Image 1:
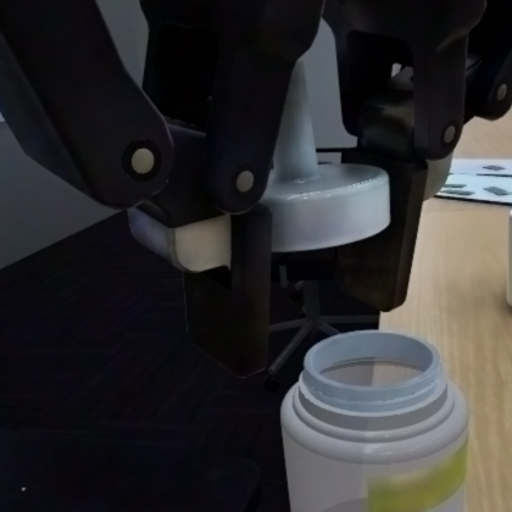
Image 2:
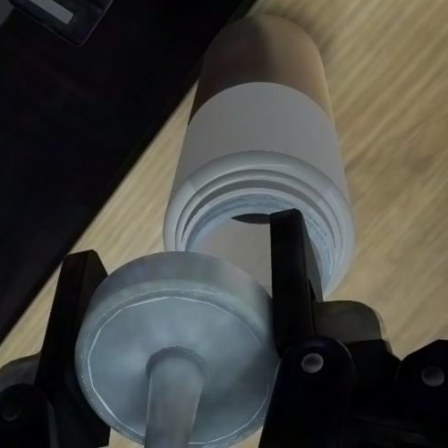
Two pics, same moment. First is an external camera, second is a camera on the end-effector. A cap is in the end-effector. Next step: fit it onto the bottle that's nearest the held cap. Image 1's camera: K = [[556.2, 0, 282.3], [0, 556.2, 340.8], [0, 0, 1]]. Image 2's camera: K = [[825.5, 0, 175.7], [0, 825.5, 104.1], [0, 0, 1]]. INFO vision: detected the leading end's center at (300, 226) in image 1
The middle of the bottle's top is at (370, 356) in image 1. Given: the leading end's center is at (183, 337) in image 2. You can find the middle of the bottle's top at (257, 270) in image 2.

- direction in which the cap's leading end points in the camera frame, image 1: [0.10, 0.90, 0.42]
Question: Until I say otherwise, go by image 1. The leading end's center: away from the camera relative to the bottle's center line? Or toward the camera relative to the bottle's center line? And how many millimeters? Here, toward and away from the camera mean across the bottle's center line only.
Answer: toward, 1.7 mm
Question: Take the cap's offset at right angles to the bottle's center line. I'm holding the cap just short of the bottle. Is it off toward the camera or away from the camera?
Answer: It's off toward the camera.
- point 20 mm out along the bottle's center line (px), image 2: (255, 320)
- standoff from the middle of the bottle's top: 34.4 mm
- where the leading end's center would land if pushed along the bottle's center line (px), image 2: (198, 247)
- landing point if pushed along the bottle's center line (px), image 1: (311, 362)
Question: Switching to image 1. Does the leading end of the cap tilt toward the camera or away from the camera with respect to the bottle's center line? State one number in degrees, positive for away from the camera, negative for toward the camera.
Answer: 0
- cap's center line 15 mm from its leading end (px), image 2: (175, 389)
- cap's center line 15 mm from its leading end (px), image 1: (294, 157)
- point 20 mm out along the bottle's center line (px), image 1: (368, 280)
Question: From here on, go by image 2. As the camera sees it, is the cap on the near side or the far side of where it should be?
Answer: the near side
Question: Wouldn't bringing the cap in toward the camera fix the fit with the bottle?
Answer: No
